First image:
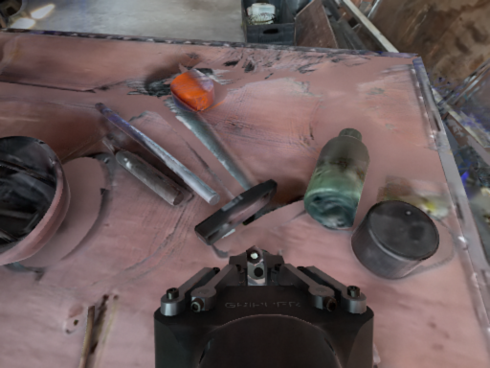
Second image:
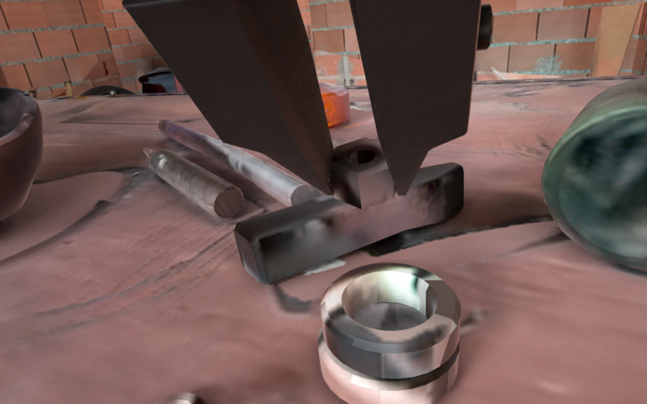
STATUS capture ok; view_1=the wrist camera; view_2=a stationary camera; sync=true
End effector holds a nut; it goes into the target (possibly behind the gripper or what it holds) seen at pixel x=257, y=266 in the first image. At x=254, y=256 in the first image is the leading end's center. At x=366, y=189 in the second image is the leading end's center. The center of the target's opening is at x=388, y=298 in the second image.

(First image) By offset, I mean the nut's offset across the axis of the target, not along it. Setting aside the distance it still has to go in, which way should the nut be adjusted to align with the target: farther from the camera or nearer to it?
Farther

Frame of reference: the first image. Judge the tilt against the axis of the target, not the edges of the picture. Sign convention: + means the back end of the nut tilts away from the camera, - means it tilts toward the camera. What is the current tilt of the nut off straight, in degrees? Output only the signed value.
-15.2

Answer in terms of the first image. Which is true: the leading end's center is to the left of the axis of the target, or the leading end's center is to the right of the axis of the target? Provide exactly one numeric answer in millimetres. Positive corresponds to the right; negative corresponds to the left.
-3.6
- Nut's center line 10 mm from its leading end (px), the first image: x=254, y=254
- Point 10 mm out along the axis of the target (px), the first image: x=257, y=262
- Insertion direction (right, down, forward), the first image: [0.00, 0.60, 0.80]
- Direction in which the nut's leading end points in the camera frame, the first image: [0.01, 0.37, 0.93]
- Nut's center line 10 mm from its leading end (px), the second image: x=361, y=154
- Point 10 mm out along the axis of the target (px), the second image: x=387, y=267
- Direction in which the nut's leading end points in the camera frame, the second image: [0.16, 0.76, 0.62]
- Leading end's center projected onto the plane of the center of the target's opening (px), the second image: x=372, y=305
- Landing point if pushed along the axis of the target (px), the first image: x=253, y=270
